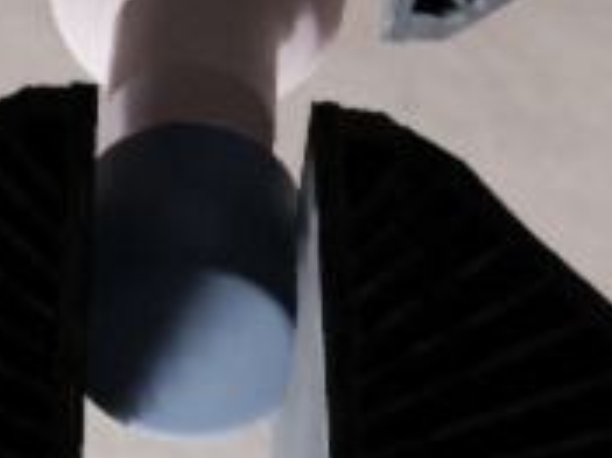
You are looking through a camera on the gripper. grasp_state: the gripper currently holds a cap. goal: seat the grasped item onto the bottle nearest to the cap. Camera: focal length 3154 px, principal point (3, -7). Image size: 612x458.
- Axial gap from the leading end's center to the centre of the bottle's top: 2.9 mm
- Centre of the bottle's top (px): (187, 135)
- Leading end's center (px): (187, 208)
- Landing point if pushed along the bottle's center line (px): (189, 181)
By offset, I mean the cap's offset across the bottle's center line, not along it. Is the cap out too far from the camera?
Yes
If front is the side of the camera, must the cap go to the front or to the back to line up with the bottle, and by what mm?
To the front, 3.8 mm.
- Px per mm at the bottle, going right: 15.2
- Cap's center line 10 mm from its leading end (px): (187, 302)
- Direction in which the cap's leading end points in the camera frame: [0.05, -0.54, 0.84]
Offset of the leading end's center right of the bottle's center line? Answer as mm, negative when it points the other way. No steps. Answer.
+0.3
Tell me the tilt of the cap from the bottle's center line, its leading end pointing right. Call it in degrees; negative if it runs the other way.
-2
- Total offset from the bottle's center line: 3.8 mm
